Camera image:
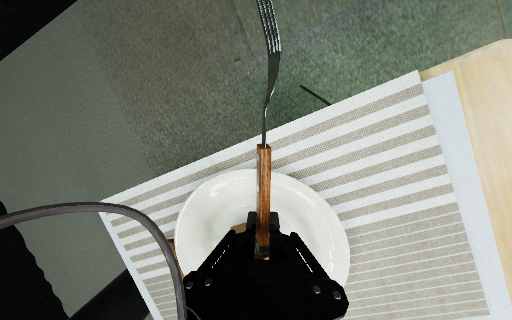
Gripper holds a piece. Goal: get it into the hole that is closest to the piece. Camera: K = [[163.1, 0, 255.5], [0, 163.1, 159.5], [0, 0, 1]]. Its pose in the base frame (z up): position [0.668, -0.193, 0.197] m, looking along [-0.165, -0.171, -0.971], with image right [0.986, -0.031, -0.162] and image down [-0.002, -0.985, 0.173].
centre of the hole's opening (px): (263, 247)
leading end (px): (262, 241)
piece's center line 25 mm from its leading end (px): (262, 222)
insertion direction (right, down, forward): [0.21, 0.97, 0.14]
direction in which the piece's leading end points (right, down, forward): [0.00, 0.91, 0.41]
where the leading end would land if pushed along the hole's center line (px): (263, 245)
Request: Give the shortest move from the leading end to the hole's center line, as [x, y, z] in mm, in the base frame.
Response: [0.5, 0.1, 2.6]
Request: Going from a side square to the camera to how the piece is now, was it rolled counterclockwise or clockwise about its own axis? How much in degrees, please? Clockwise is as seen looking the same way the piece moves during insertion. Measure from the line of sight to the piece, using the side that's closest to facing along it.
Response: 16.2° counterclockwise
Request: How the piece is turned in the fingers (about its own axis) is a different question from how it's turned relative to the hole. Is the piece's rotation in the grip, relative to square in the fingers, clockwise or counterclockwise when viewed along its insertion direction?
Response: Counterclockwise
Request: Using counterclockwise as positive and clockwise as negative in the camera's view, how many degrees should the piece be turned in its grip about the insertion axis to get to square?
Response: -16.5°
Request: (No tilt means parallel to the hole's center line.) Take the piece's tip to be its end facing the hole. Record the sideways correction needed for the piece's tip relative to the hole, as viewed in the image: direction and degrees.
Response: Right, 9.7°
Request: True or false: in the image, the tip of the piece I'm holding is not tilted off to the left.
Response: False
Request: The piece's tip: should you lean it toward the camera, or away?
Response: toward
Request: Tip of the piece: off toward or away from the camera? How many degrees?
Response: Away, 17.7°
